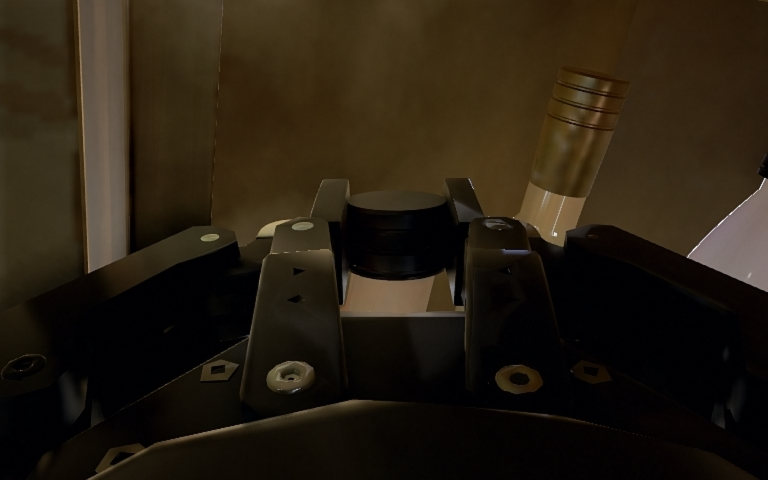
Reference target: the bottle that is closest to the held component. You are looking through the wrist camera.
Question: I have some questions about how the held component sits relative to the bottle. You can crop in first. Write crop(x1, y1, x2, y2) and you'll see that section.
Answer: crop(310, 180, 470, 340)
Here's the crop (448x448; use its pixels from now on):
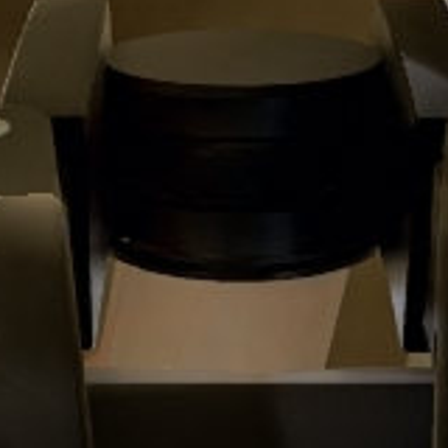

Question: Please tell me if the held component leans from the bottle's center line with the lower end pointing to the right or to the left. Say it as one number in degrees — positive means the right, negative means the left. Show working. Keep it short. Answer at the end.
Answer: Lower end at [241, 234]
10 mm back along its center line: [241, 140]
If it were straight, that would be at [260, 146]
The difference has a component of 20.0 px to the left
At about 9.91 px/mm, that's 20.0 / 9.91 = 2.0 mm
Its top leans asin(2.0 / 10) = 12° that way, so its lower end points to the right
Answer: +12

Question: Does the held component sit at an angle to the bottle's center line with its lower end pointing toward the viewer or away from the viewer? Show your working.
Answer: If it were straight, the held component would be seen about 64° from end-on
It's seen about 72° from end-on
Its top leans 72 - 64 = 8° away from the viewer, so its lower end points toward the viewer
Answer: Toward

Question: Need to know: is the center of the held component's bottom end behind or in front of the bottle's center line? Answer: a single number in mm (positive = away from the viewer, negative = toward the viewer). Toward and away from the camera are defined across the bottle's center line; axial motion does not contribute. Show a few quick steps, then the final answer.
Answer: Lower end at [241, 234], bottle at [236, 240]
Gap along the axis ≈ 4.2 mm
Pushed straight on, it lands at [234, 269]
Its miss has a component of 28.9 px toward the viewer
Scale that way ≈ 4.28 px/mm
Offset = 28.9 / 4.28 = 6.8 mm
Answer: -6.8

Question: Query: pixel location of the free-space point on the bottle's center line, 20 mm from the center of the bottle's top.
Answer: [273, 70]

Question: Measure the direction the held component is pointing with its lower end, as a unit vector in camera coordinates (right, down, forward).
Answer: [0.01, 0.96, 0.27]

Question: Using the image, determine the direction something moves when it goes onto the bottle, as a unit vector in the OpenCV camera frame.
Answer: [-0.18, 0.90, 0.41]

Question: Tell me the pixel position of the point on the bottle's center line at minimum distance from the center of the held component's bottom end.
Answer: [244, 206]

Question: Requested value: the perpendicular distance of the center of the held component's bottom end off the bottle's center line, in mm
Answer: 6.8 mm
